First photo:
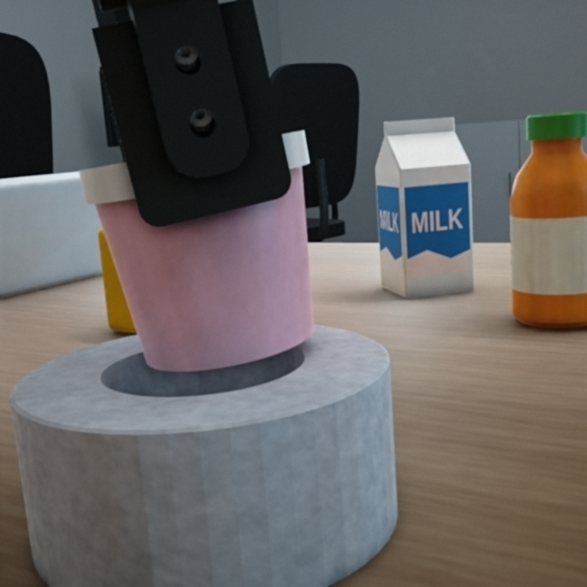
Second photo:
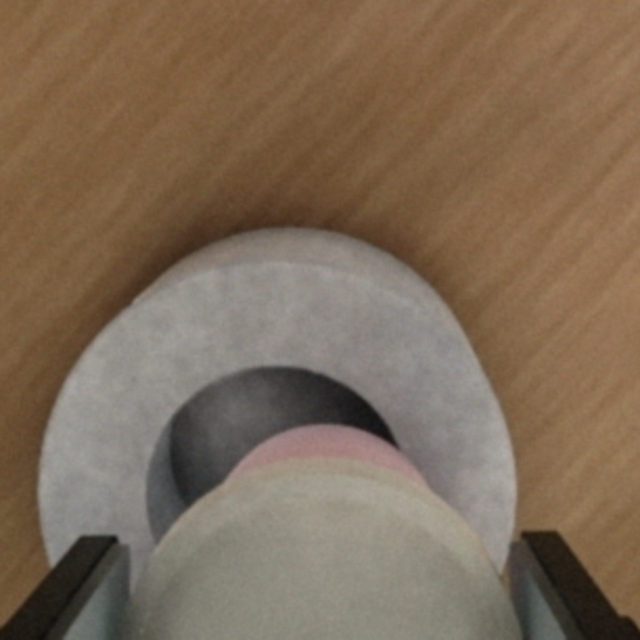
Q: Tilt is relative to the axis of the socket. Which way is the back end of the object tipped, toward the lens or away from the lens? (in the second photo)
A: Toward the lens

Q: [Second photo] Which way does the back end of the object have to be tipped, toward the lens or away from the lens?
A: Away from the lens

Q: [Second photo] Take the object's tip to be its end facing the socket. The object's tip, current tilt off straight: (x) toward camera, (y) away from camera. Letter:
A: y

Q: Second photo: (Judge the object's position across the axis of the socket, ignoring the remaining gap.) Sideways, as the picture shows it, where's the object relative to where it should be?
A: Too far right

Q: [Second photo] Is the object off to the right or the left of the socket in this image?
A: The right

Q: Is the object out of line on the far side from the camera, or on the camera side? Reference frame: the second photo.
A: On the far side from the camera, 7 mm.

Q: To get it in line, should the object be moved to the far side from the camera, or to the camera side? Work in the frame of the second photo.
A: To the camera side, 7 mm.

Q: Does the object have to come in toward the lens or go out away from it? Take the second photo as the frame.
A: in
